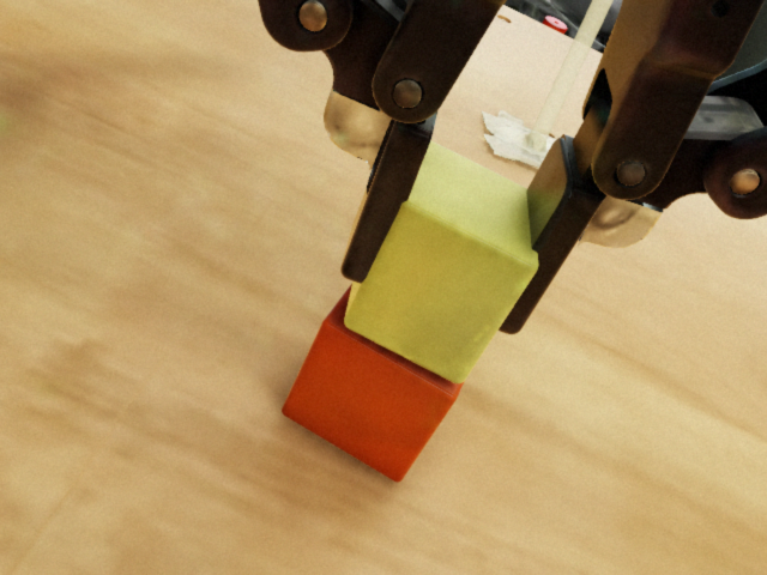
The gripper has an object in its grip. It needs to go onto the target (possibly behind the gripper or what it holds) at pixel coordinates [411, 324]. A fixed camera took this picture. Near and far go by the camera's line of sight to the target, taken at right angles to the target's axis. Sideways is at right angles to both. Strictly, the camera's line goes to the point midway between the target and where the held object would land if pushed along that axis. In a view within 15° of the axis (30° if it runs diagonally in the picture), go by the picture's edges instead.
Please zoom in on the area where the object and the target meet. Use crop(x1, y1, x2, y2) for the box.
crop(180, 70, 530, 420)
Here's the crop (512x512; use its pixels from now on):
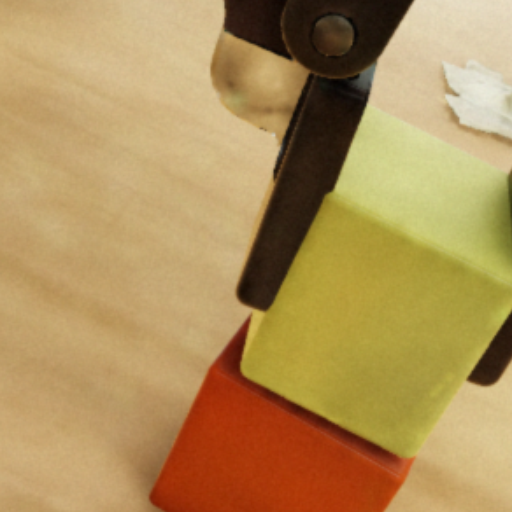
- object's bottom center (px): (333, 358)
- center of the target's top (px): (338, 371)
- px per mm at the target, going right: 6.5
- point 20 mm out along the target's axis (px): (392, 277)
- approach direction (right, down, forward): [-0.36, 0.70, 0.61]
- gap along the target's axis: 1.4 mm
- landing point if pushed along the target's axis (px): (329, 364)
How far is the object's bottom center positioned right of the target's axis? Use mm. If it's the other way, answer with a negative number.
-1.7
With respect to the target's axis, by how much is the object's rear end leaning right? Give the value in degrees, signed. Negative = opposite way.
-1
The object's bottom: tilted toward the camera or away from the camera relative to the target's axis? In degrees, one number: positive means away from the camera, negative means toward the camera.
-1
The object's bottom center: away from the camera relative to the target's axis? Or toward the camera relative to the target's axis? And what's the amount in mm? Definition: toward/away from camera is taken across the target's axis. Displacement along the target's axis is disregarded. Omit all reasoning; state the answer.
0.3 mm away
